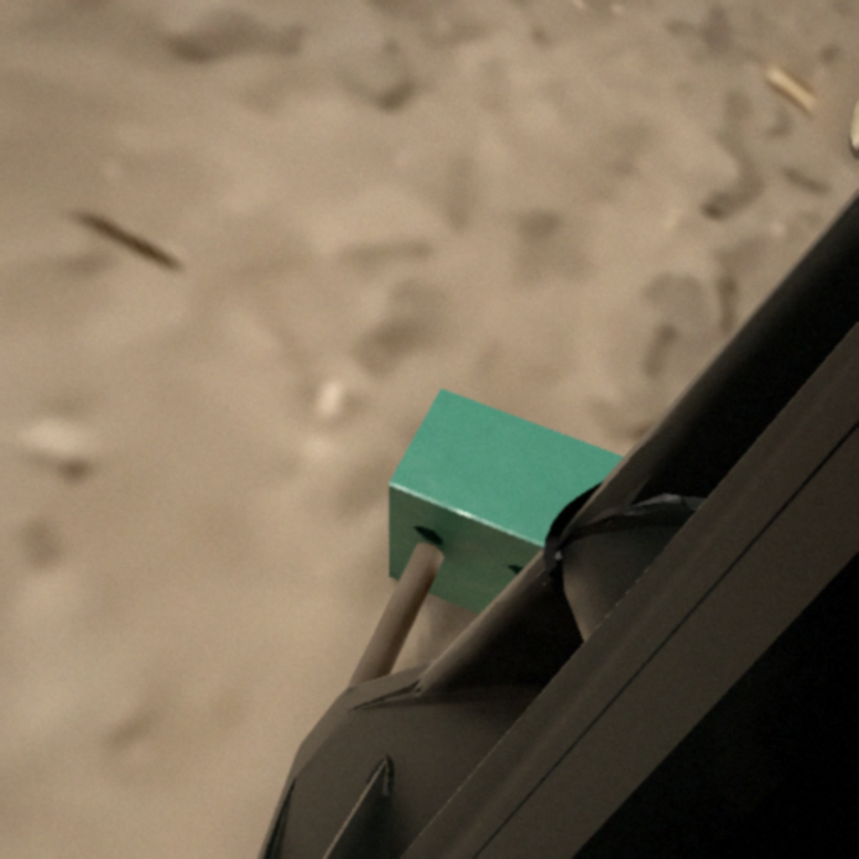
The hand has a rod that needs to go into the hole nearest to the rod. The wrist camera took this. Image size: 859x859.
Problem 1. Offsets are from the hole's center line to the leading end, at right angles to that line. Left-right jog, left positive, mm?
1.7 mm
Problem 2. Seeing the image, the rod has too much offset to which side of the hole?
The right
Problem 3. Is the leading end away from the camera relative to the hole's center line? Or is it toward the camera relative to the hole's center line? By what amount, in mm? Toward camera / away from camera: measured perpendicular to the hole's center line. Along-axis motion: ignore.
3.0 mm away
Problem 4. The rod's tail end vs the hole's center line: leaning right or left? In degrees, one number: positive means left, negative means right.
-0.6
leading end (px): [433, 550]
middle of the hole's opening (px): [428, 534]
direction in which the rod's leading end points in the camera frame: [0.39, -0.72, 0.57]
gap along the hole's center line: 0.6 mm
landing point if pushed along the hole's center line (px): [434, 547]
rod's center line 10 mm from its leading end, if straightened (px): [405, 605]
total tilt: 2.9 degrees
